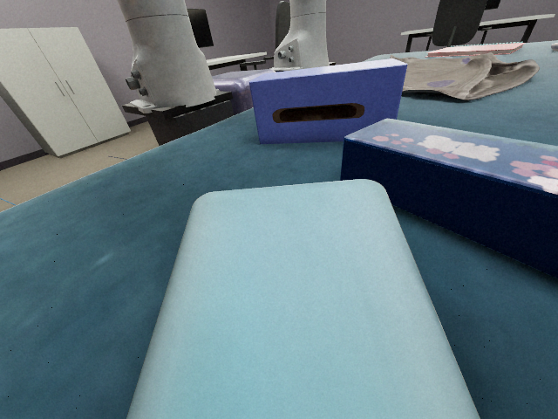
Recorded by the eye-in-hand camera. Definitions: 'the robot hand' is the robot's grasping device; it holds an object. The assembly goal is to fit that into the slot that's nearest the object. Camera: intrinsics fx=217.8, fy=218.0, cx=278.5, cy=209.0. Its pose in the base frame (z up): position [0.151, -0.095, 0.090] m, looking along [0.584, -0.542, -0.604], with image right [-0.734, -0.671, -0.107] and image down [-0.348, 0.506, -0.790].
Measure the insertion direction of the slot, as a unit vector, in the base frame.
[0.52, -0.85, 0.00]
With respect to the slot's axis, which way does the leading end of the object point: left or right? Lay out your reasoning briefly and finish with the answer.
Leading end at (284,188)
50 mm back along its center line: (290,331)
If it were straight, that would be at (246,311)
The difference has a component of 41.5 px right
At about 4.2 px/mm, that's 41.5 / 4.2 = 9.9 mm
Its rear end leans asin(9.9 / 50) = 11° that way, so its leading end points left
Answer: left
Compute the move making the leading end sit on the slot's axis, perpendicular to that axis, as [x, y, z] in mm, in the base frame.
[-2.9, -1.8, -14.5]
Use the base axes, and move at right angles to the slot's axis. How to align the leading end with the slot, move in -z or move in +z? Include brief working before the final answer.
Move right ≈ 5.0 mm, along [-0.85, -0.52, -0.11]
Move down in the image ≈ 14.1 mm, along [0.09, 0.06, -0.99]
z: 5.0 × -0.11 + 14.1 × -0.99 = -14.5 mm
Answer: -z
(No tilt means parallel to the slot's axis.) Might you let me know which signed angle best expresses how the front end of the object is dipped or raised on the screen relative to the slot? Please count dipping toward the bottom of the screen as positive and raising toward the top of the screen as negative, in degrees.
-13°
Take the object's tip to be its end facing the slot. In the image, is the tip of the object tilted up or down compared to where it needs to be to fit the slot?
up
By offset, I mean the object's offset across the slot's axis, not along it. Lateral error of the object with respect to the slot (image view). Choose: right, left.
Left
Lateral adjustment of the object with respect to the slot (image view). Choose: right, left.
Right
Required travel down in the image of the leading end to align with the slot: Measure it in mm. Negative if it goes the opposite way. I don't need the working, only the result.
14.1
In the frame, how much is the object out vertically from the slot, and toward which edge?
14.1 mm, toward the top edge
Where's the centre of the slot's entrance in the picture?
(316,113)
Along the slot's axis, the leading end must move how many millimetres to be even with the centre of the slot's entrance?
Can't tell exactly when looking along the axis: about 142 to 167 mm. A side view would help.
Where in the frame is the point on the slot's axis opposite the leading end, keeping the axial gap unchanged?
(295,216)
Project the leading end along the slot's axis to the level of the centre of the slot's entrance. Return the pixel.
(312,97)
